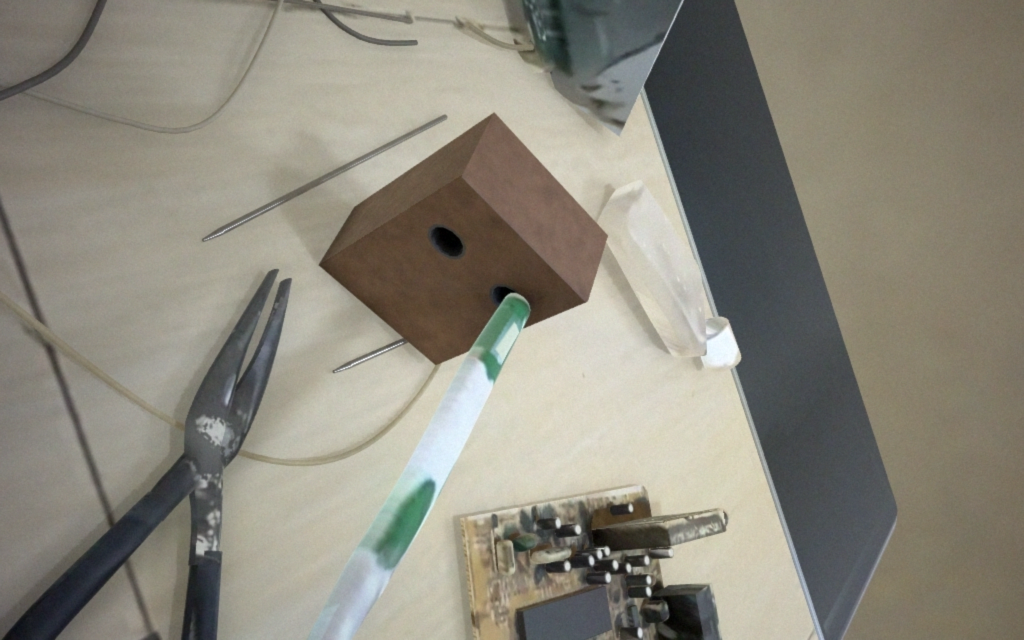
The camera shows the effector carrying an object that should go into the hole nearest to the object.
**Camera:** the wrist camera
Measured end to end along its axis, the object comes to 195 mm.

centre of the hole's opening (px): (507, 299)
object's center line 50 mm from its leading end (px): (465, 398)
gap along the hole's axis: 2 mm
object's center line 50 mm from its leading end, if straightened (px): (473, 421)
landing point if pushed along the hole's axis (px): (519, 301)
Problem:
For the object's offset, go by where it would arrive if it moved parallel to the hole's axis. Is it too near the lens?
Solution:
Yes
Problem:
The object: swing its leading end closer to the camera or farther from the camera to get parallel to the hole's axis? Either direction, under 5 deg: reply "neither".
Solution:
closer
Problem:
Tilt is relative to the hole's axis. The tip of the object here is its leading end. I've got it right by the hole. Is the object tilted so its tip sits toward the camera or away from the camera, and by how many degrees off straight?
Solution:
Tip away from the camera, 10°
